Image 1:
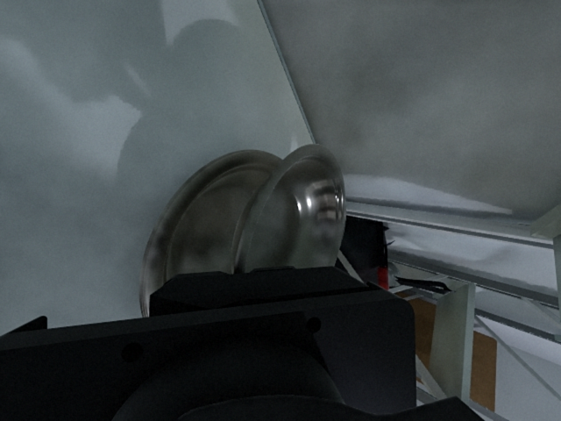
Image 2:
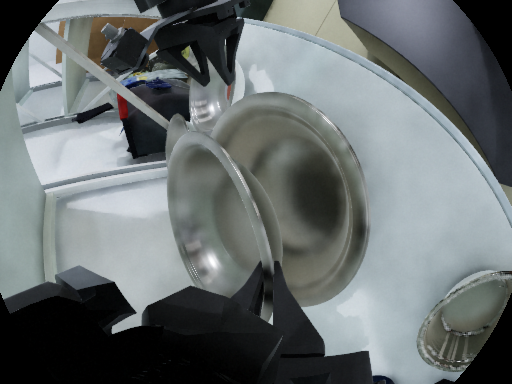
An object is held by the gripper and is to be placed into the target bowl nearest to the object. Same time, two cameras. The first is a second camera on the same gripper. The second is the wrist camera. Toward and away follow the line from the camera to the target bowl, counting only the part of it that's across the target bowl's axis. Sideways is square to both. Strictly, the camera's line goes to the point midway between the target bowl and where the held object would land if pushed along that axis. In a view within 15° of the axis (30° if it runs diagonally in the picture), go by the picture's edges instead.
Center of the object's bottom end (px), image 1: (273,233)
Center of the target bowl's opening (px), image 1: (260,252)
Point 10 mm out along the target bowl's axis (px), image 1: (266,254)
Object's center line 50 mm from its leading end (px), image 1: (306,244)
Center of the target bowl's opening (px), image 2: (254,210)
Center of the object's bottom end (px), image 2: (240,225)
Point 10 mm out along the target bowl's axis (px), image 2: (247,212)
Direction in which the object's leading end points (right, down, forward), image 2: [0.75, -0.17, 0.64]
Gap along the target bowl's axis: 6 mm
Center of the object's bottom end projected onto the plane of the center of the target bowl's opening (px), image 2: (245,224)
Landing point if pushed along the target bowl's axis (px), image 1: (270,232)
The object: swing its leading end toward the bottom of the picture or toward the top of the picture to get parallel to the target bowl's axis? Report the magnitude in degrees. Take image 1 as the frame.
Down, 1°
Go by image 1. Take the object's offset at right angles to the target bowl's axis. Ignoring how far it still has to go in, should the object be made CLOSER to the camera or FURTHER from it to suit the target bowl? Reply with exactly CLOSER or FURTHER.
CLOSER
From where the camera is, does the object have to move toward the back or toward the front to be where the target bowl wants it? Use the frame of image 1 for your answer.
front
